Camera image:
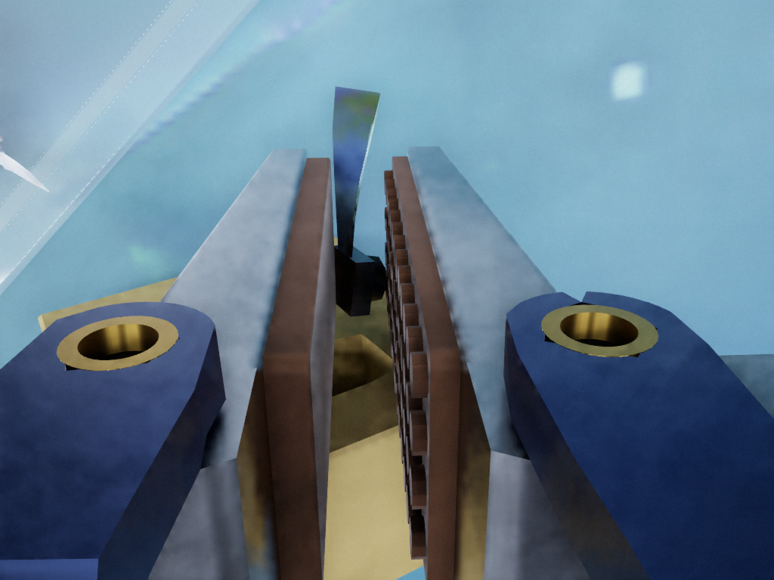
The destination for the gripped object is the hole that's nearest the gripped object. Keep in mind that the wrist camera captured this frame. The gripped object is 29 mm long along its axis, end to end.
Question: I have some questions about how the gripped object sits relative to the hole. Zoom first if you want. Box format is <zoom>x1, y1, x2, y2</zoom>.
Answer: <zoom>150, 120, 560, 530</zoom>
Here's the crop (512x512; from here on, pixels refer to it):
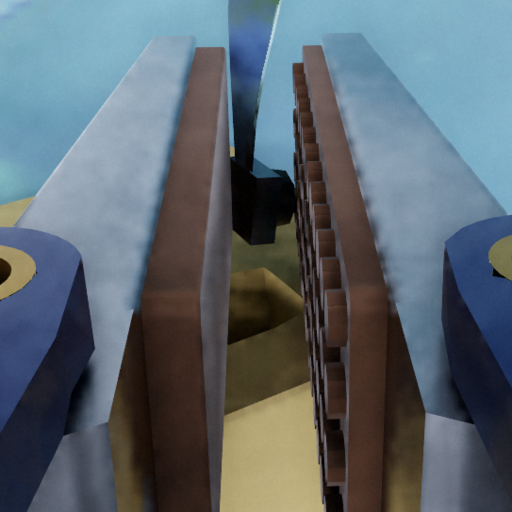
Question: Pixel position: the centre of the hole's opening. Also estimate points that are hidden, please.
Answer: [238, 303]
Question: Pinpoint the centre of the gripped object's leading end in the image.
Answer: [258, 231]
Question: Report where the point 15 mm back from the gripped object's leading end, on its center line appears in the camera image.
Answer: [269, 97]
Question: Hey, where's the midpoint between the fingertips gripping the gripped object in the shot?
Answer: [261, 144]
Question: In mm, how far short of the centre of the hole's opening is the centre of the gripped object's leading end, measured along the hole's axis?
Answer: 4.5 mm
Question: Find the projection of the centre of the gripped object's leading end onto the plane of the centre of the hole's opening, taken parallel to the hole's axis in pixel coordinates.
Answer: [262, 267]
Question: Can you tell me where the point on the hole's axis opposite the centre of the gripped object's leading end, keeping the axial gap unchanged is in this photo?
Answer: [233, 265]
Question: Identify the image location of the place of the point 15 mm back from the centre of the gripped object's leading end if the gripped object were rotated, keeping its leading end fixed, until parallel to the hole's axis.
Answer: [242, 100]
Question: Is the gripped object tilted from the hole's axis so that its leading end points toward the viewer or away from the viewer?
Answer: Toward
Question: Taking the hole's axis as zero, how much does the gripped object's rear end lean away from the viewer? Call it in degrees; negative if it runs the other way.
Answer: 3
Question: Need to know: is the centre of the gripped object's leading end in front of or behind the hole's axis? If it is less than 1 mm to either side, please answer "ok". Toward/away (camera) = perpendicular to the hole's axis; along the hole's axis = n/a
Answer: Behind
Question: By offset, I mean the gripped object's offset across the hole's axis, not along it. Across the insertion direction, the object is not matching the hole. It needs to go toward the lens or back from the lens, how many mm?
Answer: Toward the lens, 7.1 mm.
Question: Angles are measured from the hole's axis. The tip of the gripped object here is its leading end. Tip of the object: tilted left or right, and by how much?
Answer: Left by 11°
